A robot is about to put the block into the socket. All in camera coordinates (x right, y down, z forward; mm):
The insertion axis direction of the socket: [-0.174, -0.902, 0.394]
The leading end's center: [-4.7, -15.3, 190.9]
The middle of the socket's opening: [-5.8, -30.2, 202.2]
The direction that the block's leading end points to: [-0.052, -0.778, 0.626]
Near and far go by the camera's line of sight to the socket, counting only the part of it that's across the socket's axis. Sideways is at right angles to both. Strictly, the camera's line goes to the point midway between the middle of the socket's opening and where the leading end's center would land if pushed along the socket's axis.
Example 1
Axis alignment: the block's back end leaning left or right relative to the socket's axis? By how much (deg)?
6 degrees left
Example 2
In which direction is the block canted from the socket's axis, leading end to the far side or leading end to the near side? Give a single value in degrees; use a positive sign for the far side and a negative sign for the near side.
16
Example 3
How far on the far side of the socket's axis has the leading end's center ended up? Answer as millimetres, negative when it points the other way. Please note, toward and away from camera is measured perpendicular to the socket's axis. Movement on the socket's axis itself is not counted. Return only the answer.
-4.5
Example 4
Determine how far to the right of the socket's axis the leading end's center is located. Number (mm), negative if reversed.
-1.8
